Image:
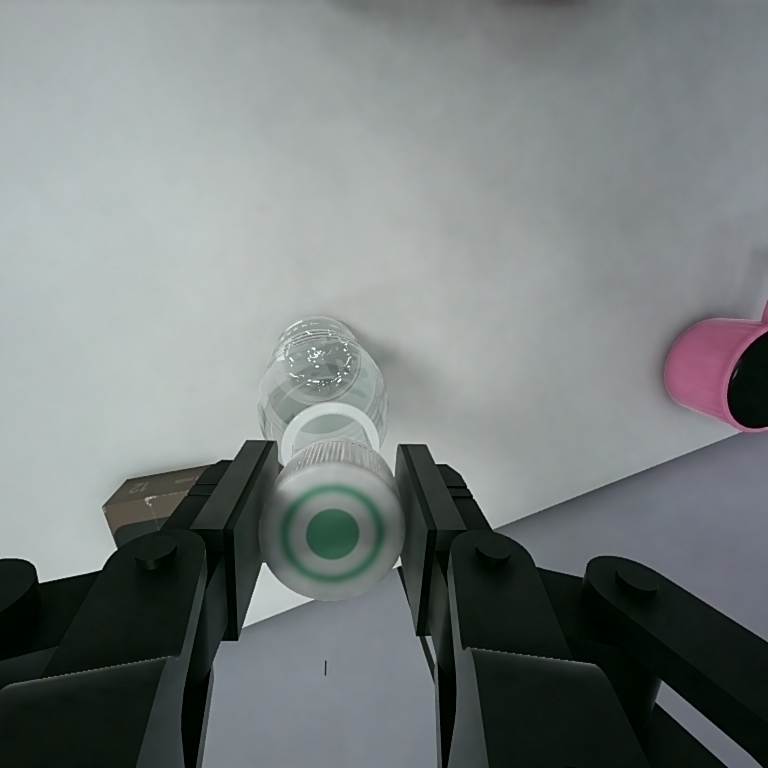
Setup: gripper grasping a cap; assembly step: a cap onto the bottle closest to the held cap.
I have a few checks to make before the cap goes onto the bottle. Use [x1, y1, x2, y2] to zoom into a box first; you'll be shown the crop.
[200, 390, 400, 590]
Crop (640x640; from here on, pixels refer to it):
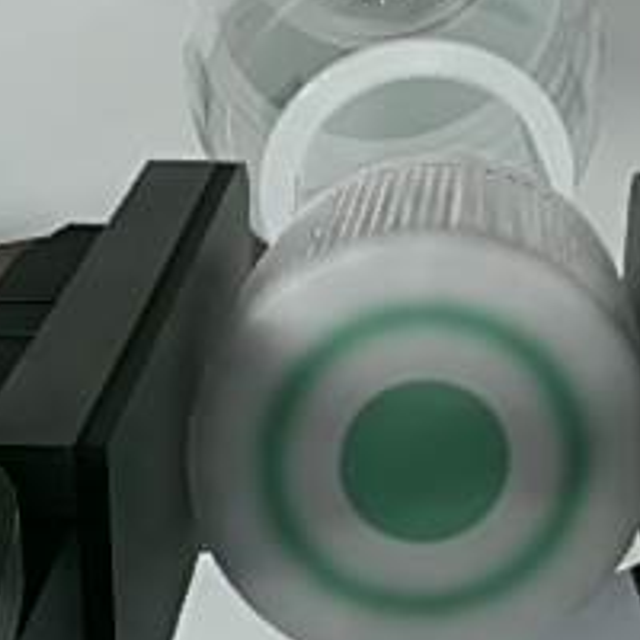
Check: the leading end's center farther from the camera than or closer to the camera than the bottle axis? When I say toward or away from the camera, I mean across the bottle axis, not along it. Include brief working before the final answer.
Leading end at (438, 339), bottle at (434, 275)
Gap along the axis ≈ 13.9 mm
Pushed straight on, it lands at (425, 256)
Its miss has a component of 20.0 px closer to the camera
Scale that way ≈ 10.09 px/mm
Offset = 20.0 / 10.09 = 2.0 mm
=> closer
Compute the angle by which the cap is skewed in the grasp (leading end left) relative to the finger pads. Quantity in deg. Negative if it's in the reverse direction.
-1
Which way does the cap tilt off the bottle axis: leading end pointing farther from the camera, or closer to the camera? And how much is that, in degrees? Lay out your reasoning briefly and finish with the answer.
If it were straight, the cap would be seen about 31° from end-on
It's seen about 22° from end-on
Its rear end leans 31 - 22 = 9° closer to the camera, so its leading end points farther from the camera
=> 9° farther
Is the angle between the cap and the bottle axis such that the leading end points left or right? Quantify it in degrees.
6° right
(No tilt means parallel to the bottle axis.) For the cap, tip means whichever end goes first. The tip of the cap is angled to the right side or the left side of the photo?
It is angled to the right side.
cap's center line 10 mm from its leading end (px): (432, 395)
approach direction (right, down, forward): [-0.20, -0.26, 0.94]
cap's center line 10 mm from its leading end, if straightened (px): (450, 414)
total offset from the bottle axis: 2.0 mm
